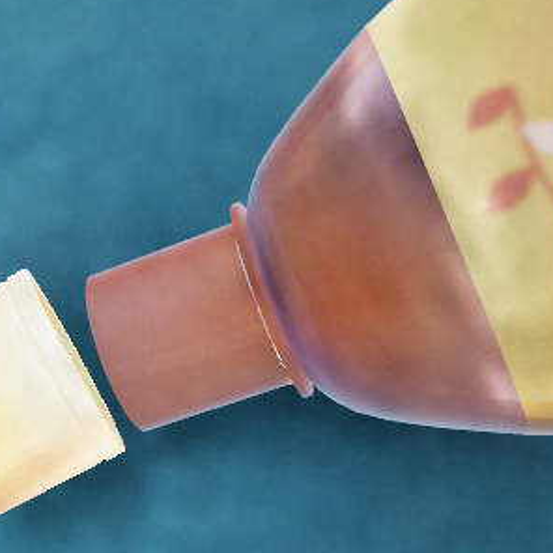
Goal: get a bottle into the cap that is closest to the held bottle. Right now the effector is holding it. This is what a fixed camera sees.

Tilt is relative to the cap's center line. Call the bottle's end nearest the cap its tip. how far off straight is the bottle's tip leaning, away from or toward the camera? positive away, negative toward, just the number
+12°
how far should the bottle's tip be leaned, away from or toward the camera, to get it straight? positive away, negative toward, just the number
-12°
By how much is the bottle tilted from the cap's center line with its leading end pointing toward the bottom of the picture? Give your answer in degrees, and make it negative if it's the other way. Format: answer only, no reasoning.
-8
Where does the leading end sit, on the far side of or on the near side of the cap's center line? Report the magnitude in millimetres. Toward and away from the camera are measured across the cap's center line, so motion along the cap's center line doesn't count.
Unclear from this view: somewhere between 18 mm to the near side and 7 mm to the far side. I'd look again from closer, or from another side.
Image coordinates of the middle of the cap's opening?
[75, 359]
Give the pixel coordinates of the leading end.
[118, 353]
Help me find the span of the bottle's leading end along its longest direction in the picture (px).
164
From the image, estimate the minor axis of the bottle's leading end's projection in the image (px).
37
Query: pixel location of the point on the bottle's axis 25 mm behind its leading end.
[277, 294]
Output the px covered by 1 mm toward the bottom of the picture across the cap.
6.7
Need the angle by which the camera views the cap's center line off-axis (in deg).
87
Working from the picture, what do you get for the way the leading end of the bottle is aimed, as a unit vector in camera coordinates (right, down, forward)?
[-0.88, 0.34, 0.33]
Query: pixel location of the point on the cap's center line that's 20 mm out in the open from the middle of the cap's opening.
[193, 294]
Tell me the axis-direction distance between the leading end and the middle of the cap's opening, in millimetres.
6
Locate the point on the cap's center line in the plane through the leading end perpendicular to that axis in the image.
[110, 339]
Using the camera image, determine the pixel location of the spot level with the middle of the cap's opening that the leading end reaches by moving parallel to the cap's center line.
[83, 372]
